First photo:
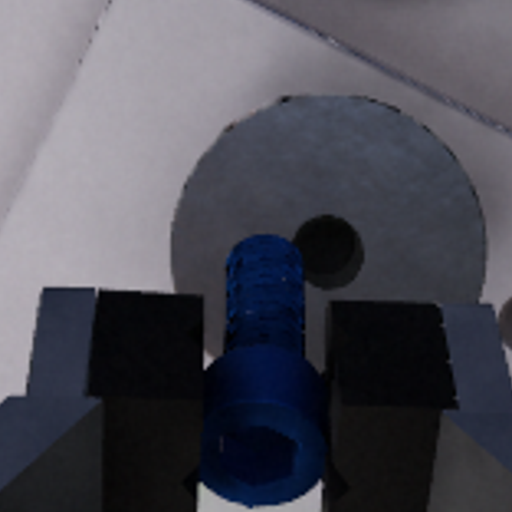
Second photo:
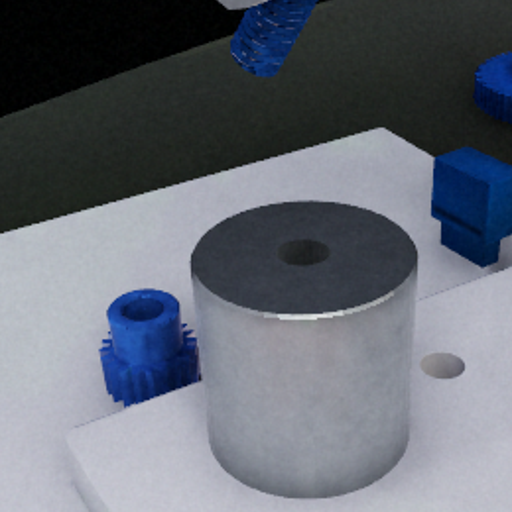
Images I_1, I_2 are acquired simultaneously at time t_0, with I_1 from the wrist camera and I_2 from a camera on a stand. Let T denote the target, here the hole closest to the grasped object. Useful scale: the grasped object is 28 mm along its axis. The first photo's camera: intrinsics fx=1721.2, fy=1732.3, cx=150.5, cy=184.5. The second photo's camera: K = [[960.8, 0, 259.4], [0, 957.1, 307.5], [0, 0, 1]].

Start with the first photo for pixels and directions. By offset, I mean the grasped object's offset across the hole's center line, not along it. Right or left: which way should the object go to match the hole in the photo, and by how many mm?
Right, 8.0 mm

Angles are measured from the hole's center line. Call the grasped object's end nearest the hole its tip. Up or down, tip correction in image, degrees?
Down 31°

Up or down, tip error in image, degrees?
Up 31°

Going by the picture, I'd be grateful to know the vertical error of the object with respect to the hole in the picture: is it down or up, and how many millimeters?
Up, 2.4 mm

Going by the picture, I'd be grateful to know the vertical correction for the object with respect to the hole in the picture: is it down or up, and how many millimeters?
Down, 2.4 mm
